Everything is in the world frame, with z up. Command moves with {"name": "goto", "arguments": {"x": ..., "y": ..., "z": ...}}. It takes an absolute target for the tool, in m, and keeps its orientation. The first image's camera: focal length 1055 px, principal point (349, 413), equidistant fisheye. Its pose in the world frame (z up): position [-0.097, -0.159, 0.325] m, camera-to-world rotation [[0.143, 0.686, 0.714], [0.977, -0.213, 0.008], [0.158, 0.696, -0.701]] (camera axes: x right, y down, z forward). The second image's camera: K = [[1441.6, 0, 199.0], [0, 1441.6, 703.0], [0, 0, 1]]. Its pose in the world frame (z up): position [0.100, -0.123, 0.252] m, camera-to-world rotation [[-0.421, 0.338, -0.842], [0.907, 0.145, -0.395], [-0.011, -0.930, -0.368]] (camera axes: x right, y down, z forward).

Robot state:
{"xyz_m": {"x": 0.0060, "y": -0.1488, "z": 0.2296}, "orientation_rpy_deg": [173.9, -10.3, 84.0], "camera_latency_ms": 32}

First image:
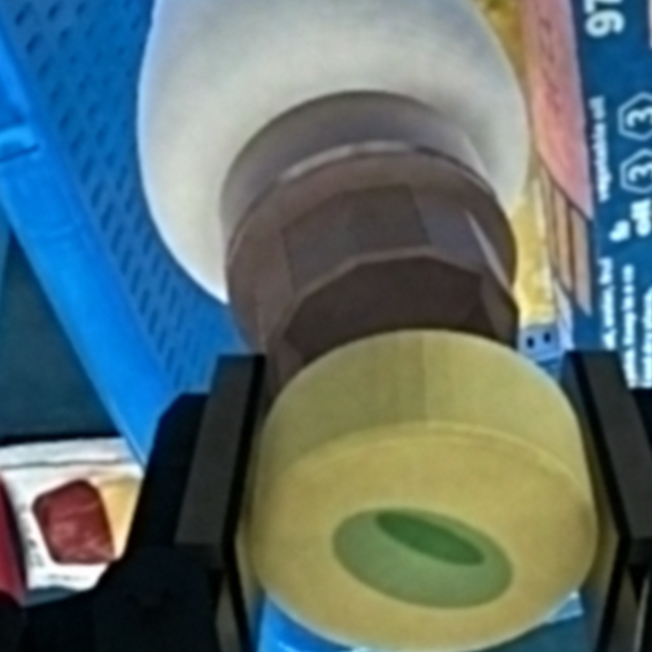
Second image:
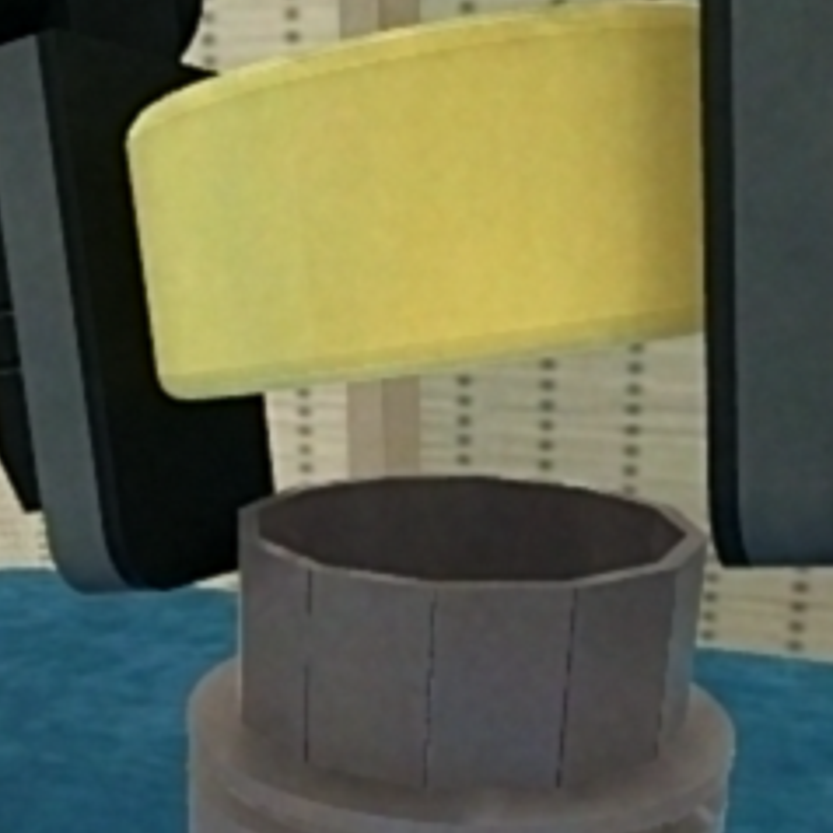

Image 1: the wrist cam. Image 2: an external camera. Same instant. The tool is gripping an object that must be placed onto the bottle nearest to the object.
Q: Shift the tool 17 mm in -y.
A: {"name": "goto", "arguments": {"x": 0.0060, "y": -0.1658, "z": 0.2296}}
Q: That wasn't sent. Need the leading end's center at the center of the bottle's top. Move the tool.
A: {"name": "goto", "arguments": {"x": 0.0002, "y": -0.1489, "z": 0.2170}}
